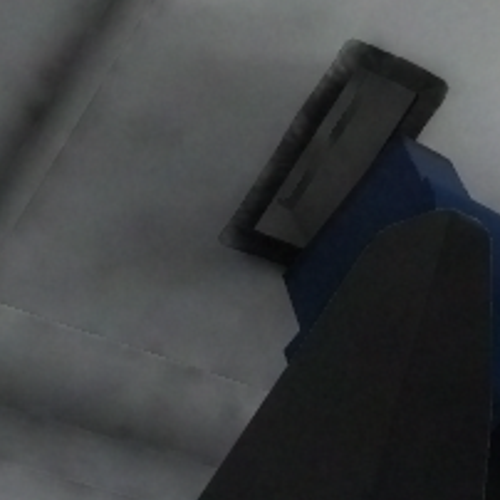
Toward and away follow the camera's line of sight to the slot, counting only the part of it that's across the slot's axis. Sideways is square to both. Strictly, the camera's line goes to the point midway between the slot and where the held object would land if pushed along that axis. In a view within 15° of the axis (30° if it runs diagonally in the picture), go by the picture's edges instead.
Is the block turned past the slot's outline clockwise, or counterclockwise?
clockwise

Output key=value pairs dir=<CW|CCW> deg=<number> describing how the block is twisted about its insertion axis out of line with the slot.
dir=CW deg=3

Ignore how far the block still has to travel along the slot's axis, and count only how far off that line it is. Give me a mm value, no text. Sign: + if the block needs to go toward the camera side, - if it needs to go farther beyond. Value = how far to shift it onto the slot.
4.2

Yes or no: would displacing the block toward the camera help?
Yes

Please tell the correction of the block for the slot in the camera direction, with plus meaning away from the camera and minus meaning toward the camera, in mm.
-4.2 mm

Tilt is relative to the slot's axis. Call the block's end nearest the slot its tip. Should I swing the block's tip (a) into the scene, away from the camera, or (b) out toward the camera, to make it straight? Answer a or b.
a

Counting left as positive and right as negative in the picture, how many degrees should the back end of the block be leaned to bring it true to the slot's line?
-5°

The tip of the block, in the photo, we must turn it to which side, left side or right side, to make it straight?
left

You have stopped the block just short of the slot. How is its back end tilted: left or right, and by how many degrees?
Left, 5°
